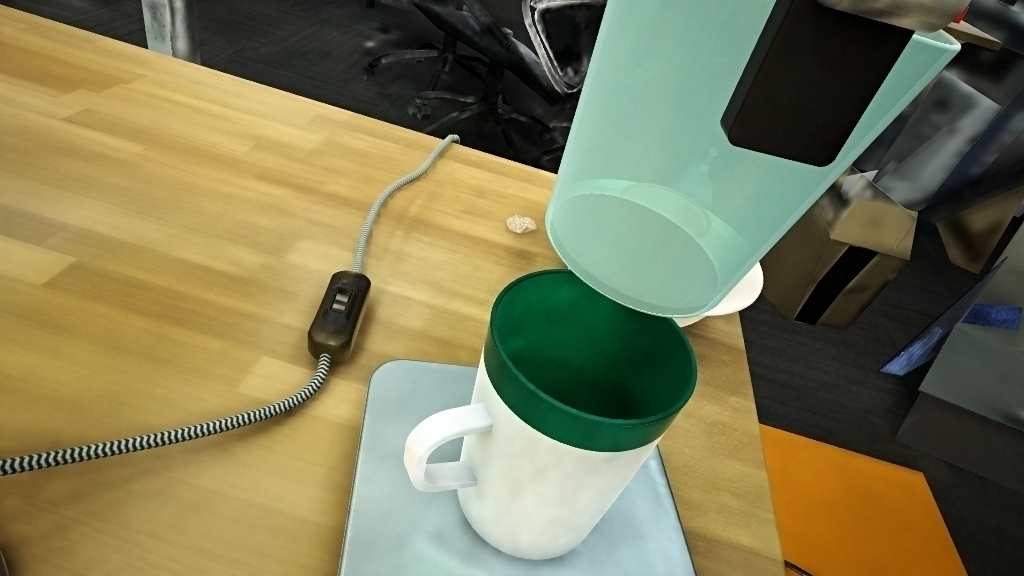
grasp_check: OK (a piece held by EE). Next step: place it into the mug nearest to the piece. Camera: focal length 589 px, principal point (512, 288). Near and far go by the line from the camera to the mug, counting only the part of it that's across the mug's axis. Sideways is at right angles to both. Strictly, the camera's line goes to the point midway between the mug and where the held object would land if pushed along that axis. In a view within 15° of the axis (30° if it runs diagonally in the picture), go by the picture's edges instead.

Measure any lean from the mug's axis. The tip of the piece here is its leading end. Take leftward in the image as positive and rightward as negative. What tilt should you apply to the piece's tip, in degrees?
-5°
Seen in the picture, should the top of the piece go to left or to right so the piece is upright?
left
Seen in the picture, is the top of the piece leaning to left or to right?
right
